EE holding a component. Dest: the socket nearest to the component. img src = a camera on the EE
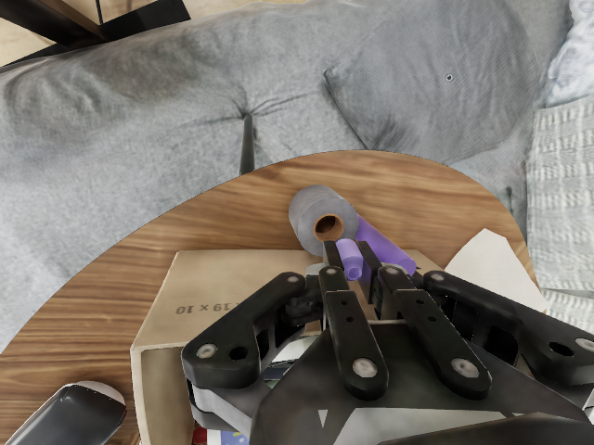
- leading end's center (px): (344,249)
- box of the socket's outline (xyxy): [315, 215, 341, 241]
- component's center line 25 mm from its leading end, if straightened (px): (360,269)
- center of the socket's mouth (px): (328,228)
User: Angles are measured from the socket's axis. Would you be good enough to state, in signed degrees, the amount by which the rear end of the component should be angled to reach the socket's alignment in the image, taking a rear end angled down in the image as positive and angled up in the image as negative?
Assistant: -5°
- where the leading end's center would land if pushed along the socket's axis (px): (328,228)
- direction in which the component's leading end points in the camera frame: [-0.02, -0.44, 0.90]
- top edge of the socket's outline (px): (329,215)
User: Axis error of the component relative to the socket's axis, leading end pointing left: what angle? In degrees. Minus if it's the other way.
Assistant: -9
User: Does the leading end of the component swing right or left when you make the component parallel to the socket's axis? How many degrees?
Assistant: left, 9 degrees
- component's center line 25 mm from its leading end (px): (352,273)
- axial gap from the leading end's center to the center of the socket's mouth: 34 mm
